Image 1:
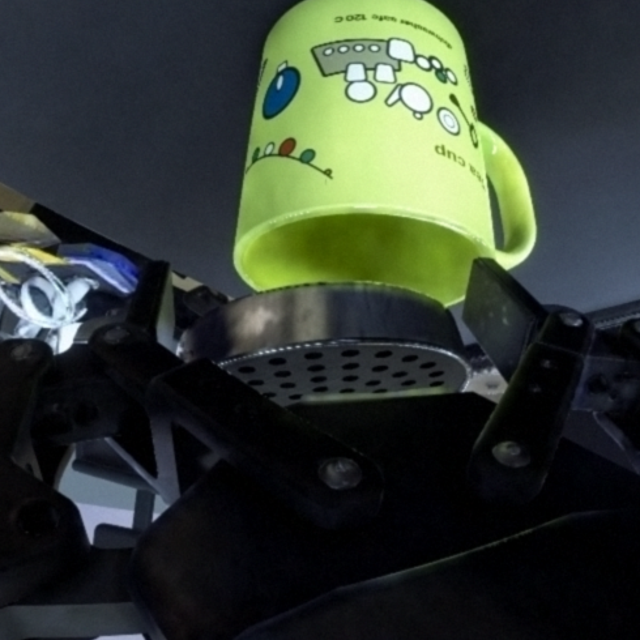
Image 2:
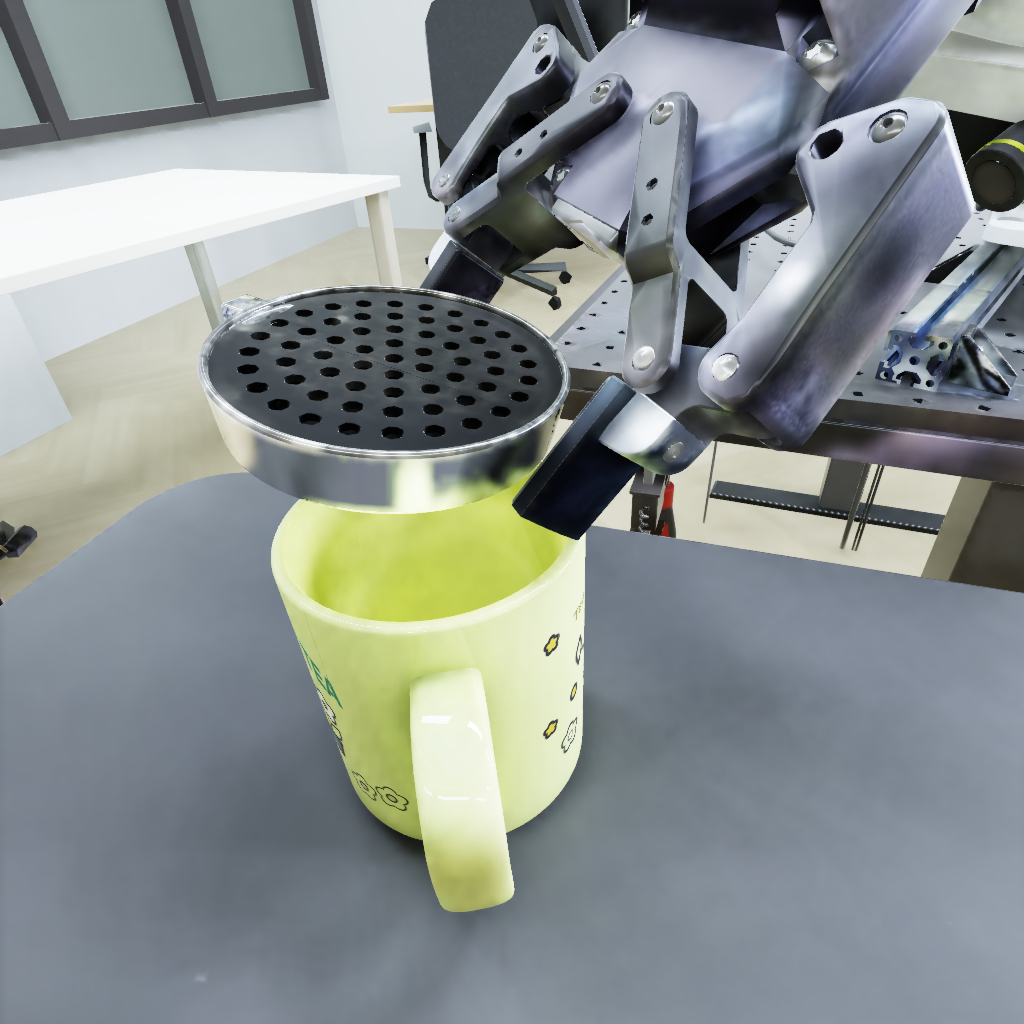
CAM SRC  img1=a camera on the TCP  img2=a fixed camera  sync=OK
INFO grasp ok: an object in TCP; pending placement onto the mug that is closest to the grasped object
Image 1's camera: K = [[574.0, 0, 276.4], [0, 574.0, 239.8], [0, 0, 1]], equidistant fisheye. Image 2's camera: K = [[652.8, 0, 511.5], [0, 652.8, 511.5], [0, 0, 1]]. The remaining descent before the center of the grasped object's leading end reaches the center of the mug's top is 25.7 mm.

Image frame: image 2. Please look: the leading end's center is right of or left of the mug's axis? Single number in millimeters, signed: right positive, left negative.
-4.7
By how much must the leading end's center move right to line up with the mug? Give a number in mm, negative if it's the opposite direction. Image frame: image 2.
4.7
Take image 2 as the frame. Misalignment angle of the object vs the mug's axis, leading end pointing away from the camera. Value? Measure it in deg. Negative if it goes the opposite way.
5
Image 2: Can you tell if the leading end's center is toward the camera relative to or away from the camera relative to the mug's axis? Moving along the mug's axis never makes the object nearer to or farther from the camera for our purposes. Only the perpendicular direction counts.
away
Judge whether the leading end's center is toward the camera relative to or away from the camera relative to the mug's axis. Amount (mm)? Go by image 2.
away, 13.4 mm
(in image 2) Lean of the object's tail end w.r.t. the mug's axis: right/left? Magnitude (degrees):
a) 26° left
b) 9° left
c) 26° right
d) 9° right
d
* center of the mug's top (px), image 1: (365, 274)
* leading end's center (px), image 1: (317, 348)
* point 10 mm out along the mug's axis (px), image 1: (364, 303)
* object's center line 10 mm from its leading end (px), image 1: (320, 378)
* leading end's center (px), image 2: (394, 414)
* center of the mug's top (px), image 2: (430, 517)
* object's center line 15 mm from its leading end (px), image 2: (394, 363)
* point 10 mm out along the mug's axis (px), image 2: (425, 486)
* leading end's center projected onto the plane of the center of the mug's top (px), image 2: (408, 493)
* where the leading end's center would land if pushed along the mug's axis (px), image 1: (321, 272)
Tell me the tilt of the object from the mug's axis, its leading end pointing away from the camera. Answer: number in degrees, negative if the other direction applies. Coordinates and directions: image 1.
6
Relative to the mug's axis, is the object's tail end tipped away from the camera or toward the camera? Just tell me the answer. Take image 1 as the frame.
toward
